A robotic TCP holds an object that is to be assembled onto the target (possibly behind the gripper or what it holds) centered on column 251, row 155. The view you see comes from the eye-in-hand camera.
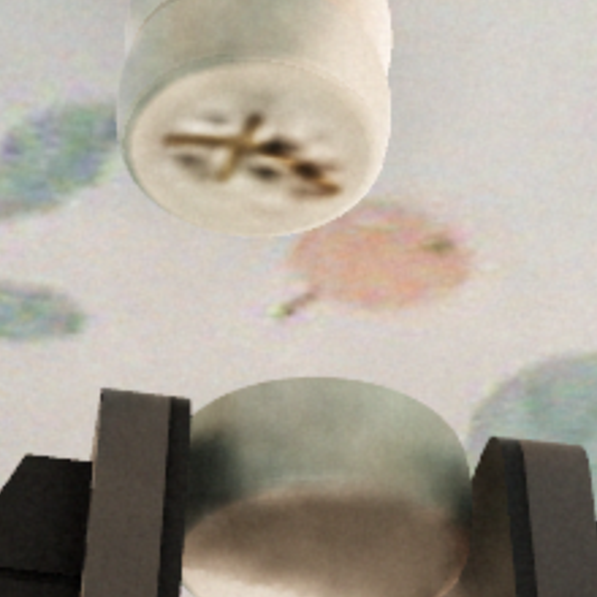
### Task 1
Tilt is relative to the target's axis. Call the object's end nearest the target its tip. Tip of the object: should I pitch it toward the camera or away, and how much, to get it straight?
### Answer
Away, 1.8°

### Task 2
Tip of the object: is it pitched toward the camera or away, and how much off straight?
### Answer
Toward, 1.8°

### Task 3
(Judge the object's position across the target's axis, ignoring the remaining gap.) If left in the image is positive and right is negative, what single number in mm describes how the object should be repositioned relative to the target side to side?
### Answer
+6.7 mm
